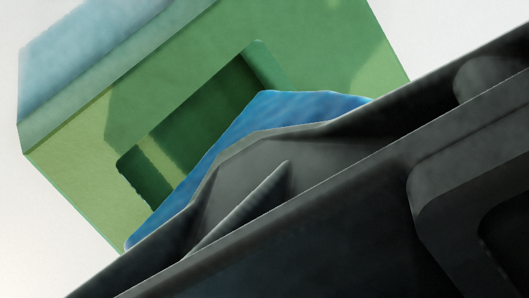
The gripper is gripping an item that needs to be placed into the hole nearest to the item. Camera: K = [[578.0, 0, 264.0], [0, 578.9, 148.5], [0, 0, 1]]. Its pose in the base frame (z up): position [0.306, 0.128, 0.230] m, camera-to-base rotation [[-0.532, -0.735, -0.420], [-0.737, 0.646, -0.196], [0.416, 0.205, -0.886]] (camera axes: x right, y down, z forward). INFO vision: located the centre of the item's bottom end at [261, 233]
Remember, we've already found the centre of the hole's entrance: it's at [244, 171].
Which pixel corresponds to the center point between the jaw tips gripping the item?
[309, 224]
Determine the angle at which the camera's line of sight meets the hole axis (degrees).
27
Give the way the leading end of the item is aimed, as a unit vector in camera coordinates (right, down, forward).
[-0.47, -0.09, 0.88]
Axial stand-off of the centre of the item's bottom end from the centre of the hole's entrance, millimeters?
35.5 mm
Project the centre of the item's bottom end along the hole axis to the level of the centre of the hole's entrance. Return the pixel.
[218, 198]
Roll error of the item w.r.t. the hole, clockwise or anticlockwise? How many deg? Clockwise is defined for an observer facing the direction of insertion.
3 deg anticlockwise
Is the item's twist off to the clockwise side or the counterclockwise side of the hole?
counterclockwise
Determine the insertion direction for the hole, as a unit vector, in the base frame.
[0.00, 0.00, -1.00]
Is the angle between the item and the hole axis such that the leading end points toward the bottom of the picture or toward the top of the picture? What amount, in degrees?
6 deg down
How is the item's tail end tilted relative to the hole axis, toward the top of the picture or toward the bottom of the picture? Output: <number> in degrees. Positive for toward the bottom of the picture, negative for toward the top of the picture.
-6
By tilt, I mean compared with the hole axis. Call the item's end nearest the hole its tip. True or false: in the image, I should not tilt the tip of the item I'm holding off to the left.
True
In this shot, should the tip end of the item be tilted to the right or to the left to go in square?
It should be tilted to the right.
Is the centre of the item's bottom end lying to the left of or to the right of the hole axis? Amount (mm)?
9.8 mm left
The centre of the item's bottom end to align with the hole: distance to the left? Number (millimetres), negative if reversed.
-9.8
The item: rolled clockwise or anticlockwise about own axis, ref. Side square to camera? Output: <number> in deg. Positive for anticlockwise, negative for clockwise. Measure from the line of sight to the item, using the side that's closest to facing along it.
-19
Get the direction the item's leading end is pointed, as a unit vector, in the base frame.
[-0.05, 0.11, -0.99]
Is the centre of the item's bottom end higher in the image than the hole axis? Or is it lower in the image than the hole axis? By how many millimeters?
8.3 mm lower
